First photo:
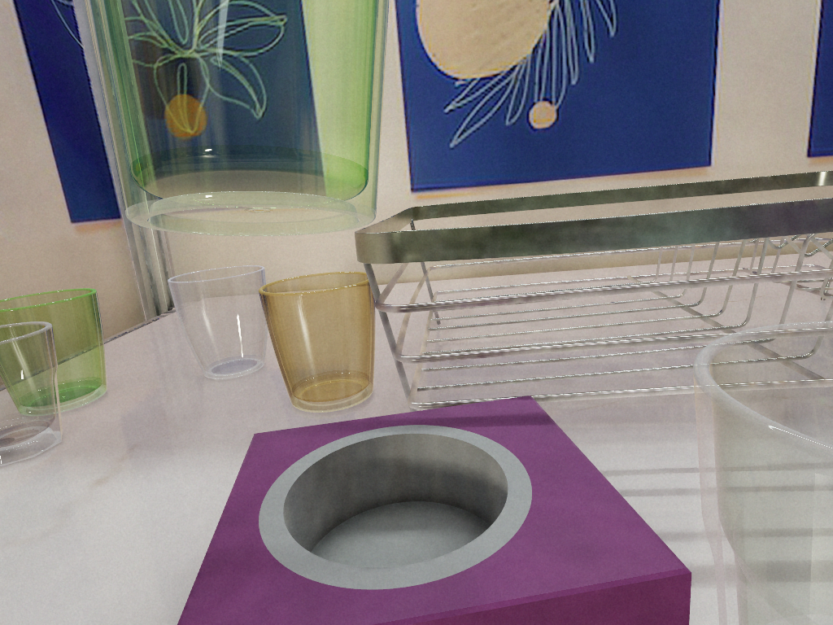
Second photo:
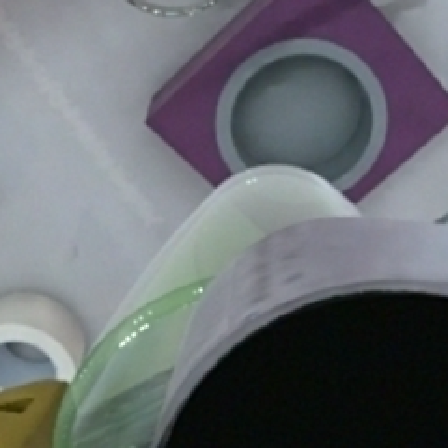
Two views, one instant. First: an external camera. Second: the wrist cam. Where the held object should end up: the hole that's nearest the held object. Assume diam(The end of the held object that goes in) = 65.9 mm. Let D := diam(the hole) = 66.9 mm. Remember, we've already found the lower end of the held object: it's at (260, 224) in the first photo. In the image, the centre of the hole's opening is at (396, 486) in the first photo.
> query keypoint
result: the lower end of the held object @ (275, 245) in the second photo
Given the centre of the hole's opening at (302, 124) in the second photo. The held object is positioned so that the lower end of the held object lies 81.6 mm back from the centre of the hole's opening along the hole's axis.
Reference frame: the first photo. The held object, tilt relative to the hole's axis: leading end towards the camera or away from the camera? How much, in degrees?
Towards, 10 degrees

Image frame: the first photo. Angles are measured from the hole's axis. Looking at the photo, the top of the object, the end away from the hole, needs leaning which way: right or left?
left

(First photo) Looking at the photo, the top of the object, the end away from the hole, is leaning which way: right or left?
right

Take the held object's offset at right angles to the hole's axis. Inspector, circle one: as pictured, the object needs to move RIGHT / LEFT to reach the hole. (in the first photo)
Right

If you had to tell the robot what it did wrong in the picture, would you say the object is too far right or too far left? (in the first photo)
I'd say it's too far left.
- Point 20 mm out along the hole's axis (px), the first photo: (389, 426)
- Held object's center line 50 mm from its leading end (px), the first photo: (248, 26)
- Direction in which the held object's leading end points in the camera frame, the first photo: [0.04, 1.00, 0.05]
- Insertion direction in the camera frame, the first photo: [0.09, 0.97, 0.24]
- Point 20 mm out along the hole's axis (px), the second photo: (308, 138)
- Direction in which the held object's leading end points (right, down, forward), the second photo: [0.00, -0.26, 0.96]
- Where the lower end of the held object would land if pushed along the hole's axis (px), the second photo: (260, 163)
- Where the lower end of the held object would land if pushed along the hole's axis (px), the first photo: (304, 501)
